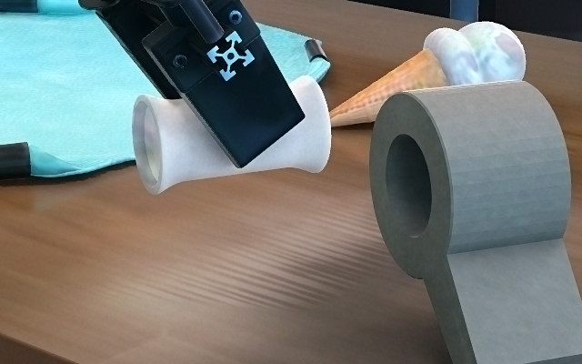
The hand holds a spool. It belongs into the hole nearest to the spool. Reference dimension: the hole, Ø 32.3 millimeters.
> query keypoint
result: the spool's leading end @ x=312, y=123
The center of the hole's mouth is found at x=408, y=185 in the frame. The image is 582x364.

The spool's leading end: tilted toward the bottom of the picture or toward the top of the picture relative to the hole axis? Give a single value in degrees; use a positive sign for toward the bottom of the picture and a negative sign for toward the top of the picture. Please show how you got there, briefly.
Leading end at x=312, y=123
50 mm back along its center line: x=153, y=143
If it were straight, that would be at x=153, y=140
The difference has a component of 2.6 px toward the bottom of the picture
At about 3.45 px/mm, that's 2.6 / 3.45 = 0.8 mm
Its rear end leans asin(0.8 / 50) = 1° that way, so its leading end points toward the top of the picture
So: -1
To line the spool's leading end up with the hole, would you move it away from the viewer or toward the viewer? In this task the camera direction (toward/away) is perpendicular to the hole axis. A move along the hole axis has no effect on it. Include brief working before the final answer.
Leading end at x=312, y=123, hole at x=408, y=185
Gap along the axis ≈ 30.9 mm
Pushed straight in, it lands at x=404, y=113
Its miss has a component of 5.0 px toward the viewer
Scale that way ≈ 1.38 px/mm
Offset = 5.0 / 1.38 = 3.6 mm
So: Away
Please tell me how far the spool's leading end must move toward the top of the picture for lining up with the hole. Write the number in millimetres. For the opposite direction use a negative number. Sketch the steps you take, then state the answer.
Leading end at x=312, y=123, hole at x=408, y=185
Gap along the axis ≈ 30.9 mm
Pushed straight in, it lands at x=404, y=113
Its miss has a component of 71.8 px toward the top of the picture
Scale that way ≈ 3.24 px/mm
Offset = 71.8 / 3.24 = 22.2 mm
So: -22.2
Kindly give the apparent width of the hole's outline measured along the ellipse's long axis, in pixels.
104 px
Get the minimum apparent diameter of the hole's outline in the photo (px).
44 px
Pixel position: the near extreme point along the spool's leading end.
x=330, y=120
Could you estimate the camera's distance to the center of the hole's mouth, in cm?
52.3 cm
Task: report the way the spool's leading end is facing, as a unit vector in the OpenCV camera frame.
[0.93, -0.13, 0.35]
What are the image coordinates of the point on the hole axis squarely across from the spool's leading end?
x=316, y=197
